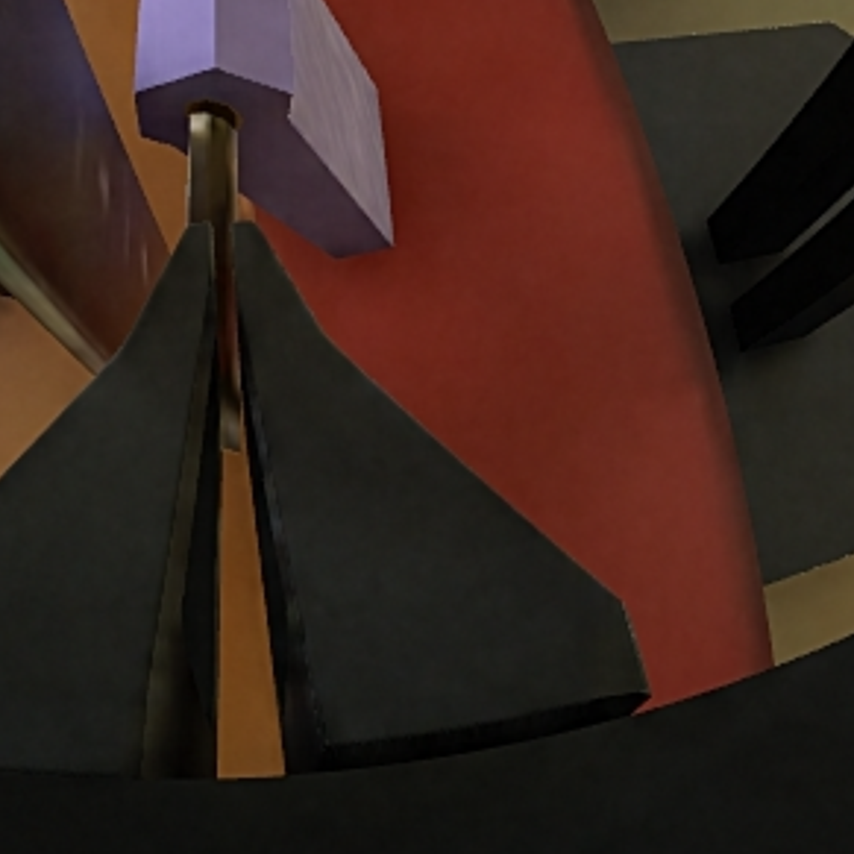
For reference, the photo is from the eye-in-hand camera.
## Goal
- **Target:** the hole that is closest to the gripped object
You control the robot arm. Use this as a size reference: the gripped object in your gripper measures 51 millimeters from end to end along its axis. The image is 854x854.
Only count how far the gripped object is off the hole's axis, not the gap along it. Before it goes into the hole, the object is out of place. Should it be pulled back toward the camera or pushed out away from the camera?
Pushed out
